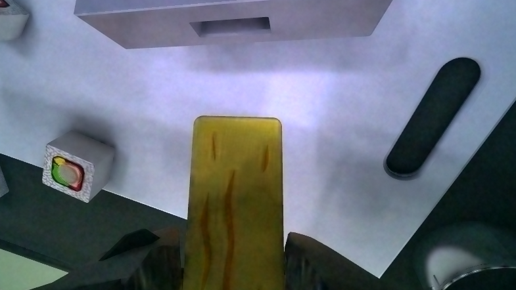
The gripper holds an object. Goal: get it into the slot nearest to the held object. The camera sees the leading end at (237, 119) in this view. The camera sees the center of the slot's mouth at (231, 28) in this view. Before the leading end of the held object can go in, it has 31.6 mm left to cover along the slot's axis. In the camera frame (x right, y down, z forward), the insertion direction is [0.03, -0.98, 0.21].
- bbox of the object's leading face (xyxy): [195, 114, 281, 123]
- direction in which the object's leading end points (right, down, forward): [0.02, -0.97, 0.25]
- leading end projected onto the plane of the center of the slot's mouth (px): (241, 25)

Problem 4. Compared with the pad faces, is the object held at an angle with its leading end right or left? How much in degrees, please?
0 degrees

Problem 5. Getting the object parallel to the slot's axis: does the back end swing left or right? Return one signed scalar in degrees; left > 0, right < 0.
1

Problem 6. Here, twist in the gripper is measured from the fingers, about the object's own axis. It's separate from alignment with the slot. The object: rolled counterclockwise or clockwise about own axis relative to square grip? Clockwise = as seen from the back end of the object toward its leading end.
clockwise

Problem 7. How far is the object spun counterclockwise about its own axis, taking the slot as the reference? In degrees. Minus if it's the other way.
-14

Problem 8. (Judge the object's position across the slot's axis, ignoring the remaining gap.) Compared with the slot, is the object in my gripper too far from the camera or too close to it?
It's too close to the camera.

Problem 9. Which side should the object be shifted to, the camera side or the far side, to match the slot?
The far side, 1.9 mm.

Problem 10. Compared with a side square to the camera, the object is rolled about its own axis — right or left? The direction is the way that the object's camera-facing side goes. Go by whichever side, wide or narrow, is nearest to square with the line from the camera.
right
